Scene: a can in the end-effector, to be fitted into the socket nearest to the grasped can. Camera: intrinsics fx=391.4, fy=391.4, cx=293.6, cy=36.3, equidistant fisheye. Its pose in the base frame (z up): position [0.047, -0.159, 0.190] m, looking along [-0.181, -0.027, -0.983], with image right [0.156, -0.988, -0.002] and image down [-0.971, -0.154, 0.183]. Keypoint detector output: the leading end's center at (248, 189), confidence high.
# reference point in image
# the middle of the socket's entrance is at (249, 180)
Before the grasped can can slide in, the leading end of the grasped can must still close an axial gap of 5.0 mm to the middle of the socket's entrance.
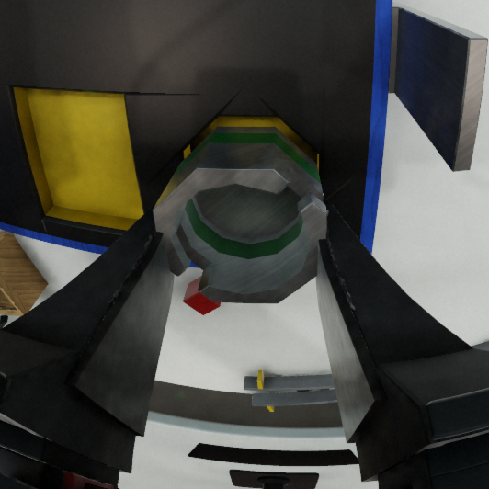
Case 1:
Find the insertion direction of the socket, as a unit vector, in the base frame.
[0.00, 0.00, -1.00]
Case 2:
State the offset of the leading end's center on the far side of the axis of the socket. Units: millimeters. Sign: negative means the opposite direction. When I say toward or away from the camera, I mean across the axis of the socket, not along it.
0.1
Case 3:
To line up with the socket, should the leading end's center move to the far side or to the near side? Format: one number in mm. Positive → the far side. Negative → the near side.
-0.1
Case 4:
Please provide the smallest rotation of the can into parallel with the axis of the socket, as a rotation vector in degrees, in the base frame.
[-1, -5, 0]
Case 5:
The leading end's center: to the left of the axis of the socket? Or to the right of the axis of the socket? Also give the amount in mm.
0.3 mm right
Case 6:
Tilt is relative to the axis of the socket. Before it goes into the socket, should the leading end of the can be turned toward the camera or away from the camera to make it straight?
toward
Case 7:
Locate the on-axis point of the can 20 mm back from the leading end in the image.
(243, 223)
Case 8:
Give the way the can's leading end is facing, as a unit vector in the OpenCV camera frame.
[-0.03, -0.09, 1.00]
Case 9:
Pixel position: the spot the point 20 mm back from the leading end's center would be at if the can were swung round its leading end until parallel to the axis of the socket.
(241, 228)
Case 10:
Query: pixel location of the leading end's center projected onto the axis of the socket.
(248, 188)
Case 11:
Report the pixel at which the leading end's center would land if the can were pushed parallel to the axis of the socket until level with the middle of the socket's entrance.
(250, 180)
